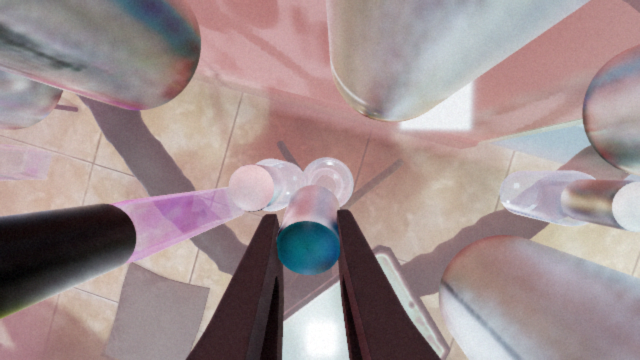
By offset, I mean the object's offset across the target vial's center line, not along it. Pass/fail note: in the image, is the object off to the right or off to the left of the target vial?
Off to the left
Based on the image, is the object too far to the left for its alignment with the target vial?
Yes
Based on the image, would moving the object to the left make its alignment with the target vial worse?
Yes
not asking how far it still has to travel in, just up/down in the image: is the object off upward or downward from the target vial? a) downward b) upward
a
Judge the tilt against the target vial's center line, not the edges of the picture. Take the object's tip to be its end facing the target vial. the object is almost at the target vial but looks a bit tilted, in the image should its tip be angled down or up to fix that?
its tip should be angled down.
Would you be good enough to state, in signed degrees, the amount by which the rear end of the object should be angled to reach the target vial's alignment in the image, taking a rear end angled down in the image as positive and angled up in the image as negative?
-20.2°
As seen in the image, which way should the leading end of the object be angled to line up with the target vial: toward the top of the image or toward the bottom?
bottom
